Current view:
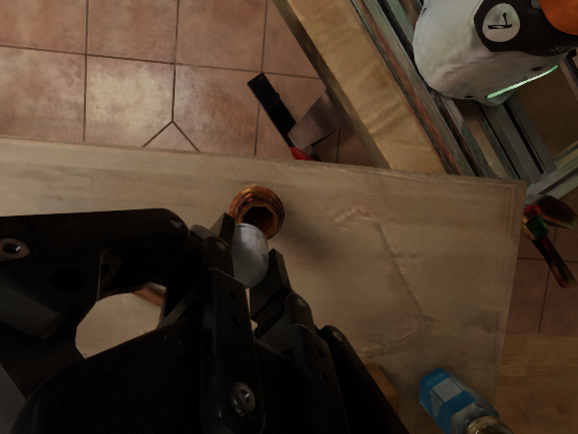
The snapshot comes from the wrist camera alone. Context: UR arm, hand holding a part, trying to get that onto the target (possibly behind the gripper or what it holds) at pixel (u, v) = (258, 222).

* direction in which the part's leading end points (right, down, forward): [-0.05, -0.33, 0.94]
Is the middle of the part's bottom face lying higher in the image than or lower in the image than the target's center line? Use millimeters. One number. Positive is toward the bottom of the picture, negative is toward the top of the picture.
11.3
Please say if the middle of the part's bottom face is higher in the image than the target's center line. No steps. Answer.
no
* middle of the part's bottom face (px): (241, 247)
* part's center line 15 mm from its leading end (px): (240, 261)
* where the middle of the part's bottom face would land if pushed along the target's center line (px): (241, 240)
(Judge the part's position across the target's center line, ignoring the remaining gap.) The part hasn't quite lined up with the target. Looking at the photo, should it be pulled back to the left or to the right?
It should be pulled back to the right.
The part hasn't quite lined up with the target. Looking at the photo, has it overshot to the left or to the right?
It has overshot to the left.
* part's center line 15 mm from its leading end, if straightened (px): (240, 254)
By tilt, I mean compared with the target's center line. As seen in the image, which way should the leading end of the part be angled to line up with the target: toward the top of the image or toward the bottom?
bottom
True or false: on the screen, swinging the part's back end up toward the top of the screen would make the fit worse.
False
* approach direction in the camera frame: [-0.05, -0.09, 0.99]
